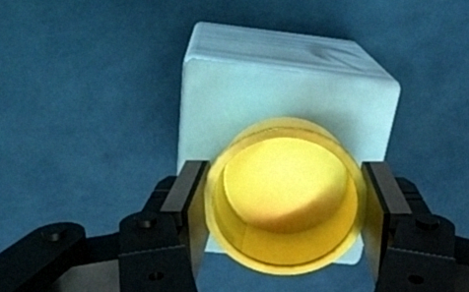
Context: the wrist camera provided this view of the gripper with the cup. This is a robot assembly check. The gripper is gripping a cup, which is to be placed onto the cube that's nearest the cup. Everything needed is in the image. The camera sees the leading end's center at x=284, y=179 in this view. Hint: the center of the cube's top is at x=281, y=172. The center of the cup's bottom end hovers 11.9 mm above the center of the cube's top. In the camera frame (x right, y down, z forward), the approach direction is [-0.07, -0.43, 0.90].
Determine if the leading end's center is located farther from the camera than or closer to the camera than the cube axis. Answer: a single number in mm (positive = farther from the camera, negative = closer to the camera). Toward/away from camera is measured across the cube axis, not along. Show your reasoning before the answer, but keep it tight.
Leading end at x=284, y=179, cube at x=281, y=172
Gap along the axis ≈ 11.9 mm
Pushed straight on, it lands at x=281, y=164
Its miss has a component of 8.7 px closer to the camera
Scale that way ≈ 2.69 px/mm
Offset = 8.7 / 2.69 = 3.2 mm
=> -3.2

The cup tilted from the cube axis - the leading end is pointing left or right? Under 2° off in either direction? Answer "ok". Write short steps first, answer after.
Leading end at x=284, y=179
10 mm back along its center line: x=284, y=192
If it were straight, that would be at x=288, y=193
The difference has a component of 3.1 px left
At about 3.35 px/mm, that's 3.1 / 3.35 = 0.9 mm
Its tail end leans asin(0.9 / 10) = 5° that way, so its leading end points right
=> right

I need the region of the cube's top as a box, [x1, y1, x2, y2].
[172, 56, 404, 266]

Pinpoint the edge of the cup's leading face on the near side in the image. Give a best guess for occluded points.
x=271, y=117

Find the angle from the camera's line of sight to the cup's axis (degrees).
25°

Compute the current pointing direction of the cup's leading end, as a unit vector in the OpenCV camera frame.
[0.03, -0.43, 0.90]
